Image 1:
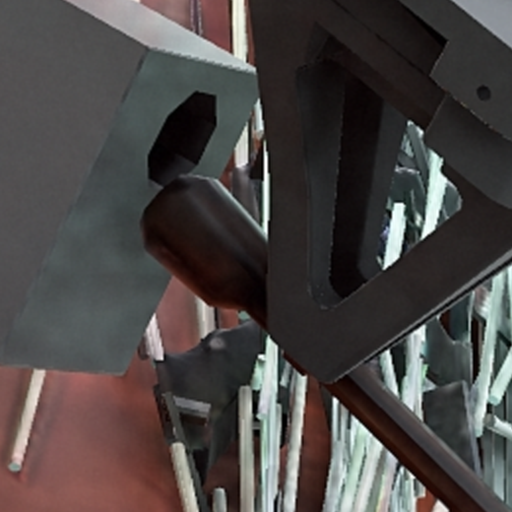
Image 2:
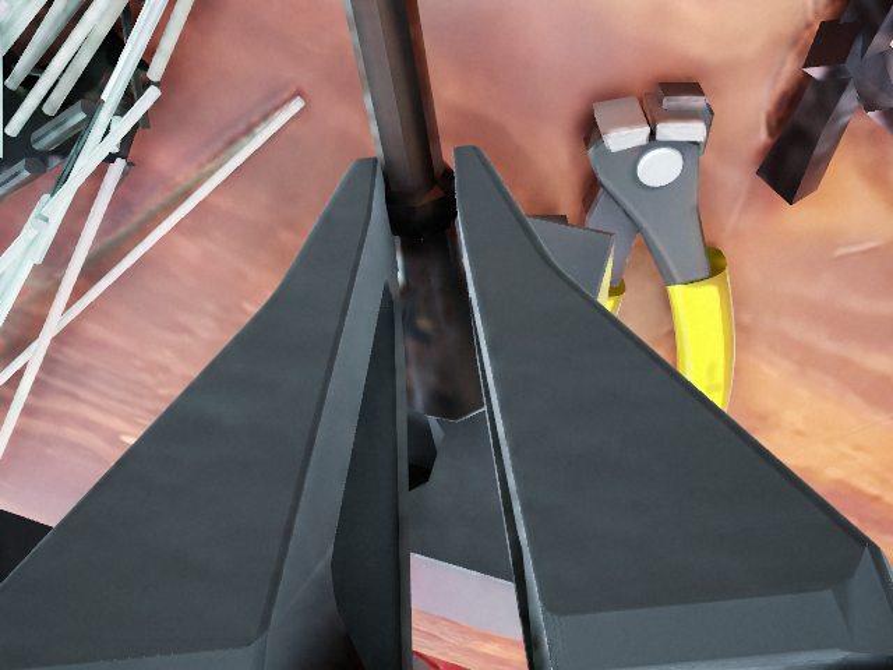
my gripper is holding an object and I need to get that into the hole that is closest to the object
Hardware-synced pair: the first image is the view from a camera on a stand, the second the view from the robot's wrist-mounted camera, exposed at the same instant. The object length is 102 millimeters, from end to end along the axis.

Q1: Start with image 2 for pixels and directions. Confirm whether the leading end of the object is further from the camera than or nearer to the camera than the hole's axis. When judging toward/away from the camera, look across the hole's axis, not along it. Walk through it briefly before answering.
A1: Image 2: leading end at (454,390), hole at (378,441)
Image 1: leading end at (164,198), hole at (182,141)
Let g be the gap along the axis, d the offset away from image 2's camera, and s the offset to the right in image 2
s ≈ 13.6 mm
In image 2 it looks 2.6 mm out along the axis: 0.37 g + 0.92 d - 0.11 s = 2.6
In image 1 it looks 2.4 mm out along the axis: 0.89 g + 0.3 d - 0.33 s = 2.4
Solving: g = 7.2 mm, d = 1.5 mm
Answer: further
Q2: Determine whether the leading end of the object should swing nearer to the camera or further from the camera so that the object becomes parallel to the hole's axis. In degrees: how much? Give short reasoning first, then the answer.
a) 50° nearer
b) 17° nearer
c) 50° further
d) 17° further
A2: Leading end at (454,390)
50 mm back along its center line: (401,111)
If it were straight, that would be at (420,207)
The difference has a component of 110.2 px further from the camera
At about 7.33 px/mm, that's 110.2 / 7.33 = 15.0 mm
Its back end leans asin(15.0 / 50) = 17° that way, so its leading end points nearer to the camera
Answer: d
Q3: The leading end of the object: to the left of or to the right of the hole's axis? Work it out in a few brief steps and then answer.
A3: Leading end at (454,390), hole at (378,441)
Gap along the axis ≈ 7.2 mm
Pushed straight in, it lands at (458,407)
Its miss has a component of 86.2 px to the right
Scale that way ≈ 6.36 px/mm
Offset = 86.2 / 6.36 = 13.6 mm
Answer: right
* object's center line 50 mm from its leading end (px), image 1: (363,395)
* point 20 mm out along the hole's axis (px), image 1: (270,191)
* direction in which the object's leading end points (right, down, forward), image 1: [-0.70, -0.67, 0.27]
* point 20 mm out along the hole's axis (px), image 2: (357,391)
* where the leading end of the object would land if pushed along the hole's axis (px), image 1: (133,180)
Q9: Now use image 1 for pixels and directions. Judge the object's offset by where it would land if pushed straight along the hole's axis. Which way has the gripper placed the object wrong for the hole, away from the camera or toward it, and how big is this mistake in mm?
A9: Toward the camera, 8.9 mm.
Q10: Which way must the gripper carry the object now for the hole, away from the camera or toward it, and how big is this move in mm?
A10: Away from the camera, 8.9 mm.
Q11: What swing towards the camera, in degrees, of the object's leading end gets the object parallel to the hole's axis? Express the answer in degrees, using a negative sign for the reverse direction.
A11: -11
